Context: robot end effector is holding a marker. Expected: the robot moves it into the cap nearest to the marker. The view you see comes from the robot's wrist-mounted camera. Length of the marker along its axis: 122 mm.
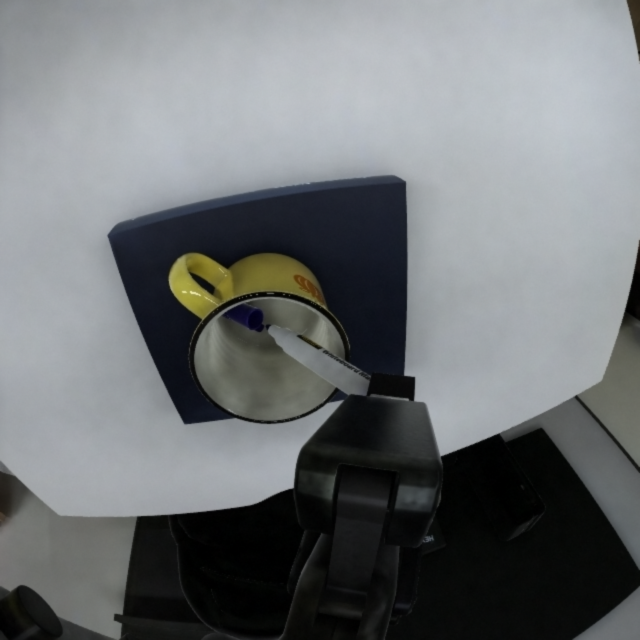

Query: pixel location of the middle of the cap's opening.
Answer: (255,319)

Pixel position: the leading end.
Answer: (266,325)

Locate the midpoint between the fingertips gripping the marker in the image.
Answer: (390,395)

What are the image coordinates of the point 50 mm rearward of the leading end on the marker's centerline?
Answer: (314,356)

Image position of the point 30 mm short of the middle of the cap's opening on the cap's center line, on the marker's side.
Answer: (286,333)

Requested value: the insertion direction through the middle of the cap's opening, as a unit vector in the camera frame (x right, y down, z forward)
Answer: [-0.78, -0.29, 0.56]

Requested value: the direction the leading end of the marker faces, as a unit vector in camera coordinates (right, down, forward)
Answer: [-0.67, -0.36, 0.65]

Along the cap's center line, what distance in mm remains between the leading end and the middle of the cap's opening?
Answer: 7.4 mm

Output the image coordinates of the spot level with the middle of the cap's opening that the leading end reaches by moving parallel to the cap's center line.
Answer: (259,322)

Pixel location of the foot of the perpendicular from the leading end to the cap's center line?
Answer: (262,322)

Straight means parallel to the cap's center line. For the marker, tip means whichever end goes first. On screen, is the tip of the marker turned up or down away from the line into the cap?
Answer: up

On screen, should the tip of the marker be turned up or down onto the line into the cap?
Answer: down

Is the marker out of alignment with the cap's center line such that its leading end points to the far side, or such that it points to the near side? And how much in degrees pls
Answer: Far side, 6 degrees

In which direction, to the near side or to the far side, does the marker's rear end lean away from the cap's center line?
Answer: Near side

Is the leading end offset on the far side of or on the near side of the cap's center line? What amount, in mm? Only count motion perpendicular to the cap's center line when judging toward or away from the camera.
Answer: Far side, 4.6 mm

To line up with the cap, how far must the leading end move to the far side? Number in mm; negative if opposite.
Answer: -4.6

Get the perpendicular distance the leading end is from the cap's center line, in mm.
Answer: 4.7 mm
